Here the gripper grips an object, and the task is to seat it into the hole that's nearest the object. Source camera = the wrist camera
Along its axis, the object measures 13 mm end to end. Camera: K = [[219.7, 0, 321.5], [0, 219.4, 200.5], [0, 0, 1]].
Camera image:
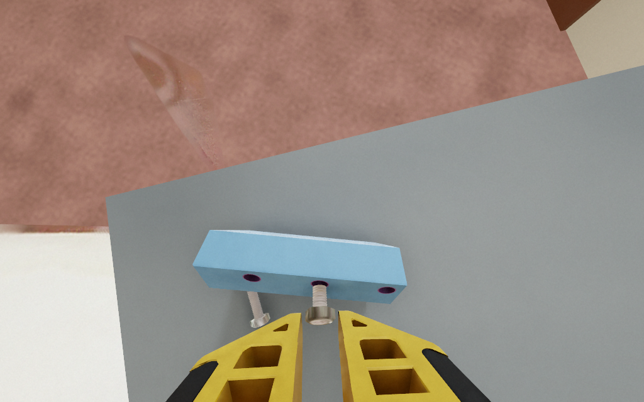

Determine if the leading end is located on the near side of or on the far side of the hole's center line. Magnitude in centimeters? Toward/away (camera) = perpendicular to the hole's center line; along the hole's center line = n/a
0.25 cm to the far side
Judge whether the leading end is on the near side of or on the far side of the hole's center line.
far side
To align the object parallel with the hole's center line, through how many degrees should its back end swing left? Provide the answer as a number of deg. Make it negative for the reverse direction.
5
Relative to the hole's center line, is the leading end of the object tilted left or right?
left
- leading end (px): [319, 287]
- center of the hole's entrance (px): [319, 284]
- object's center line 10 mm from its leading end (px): [320, 313]
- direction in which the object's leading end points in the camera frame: [-0.03, -0.73, 0.68]
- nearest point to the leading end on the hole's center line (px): [319, 285]
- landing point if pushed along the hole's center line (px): [319, 286]
